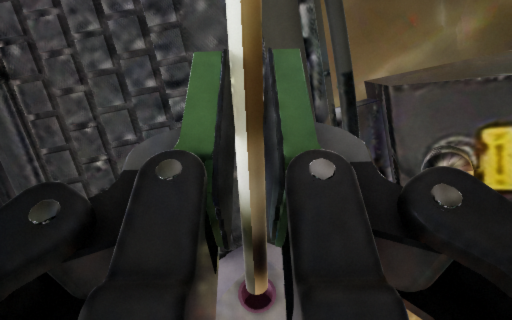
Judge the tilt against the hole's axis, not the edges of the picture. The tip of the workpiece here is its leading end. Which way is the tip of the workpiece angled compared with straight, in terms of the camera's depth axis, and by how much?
Toward the camera, 17°

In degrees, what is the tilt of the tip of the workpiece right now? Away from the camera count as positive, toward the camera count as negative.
-17°

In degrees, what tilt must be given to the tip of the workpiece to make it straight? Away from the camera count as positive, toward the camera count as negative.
+17°
